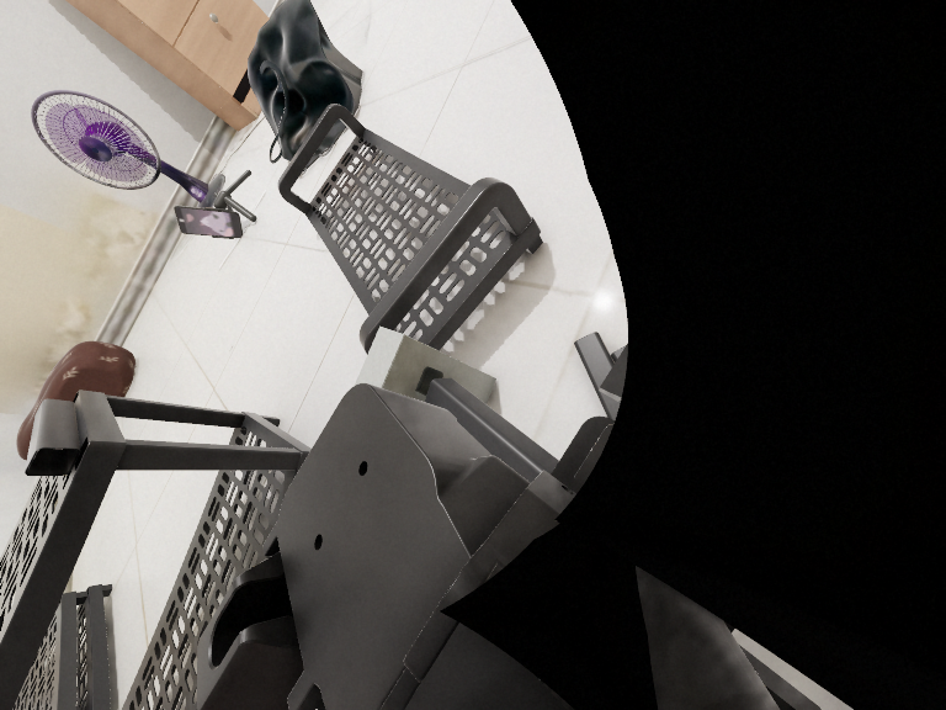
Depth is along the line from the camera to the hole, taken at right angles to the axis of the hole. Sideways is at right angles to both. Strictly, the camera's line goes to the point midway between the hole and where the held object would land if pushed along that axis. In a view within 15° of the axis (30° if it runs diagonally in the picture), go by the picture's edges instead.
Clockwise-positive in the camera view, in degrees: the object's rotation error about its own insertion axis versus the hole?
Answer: -18°
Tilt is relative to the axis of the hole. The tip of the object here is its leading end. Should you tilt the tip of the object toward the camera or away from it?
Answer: toward
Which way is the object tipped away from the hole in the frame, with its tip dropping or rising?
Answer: rising
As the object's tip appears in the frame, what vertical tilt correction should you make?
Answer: Tip tilted down
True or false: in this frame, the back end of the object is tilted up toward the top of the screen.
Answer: False
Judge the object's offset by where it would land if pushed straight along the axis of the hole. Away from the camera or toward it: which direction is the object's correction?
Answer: Away from the camera.
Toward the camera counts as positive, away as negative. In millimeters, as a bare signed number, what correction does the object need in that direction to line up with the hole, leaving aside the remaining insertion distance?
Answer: -2
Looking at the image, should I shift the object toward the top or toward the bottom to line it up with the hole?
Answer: Shift it toward the top of the image.
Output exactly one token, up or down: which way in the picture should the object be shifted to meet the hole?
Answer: up
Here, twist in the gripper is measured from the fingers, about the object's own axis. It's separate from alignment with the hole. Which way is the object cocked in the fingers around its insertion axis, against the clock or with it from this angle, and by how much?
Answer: Against the clock, 19°
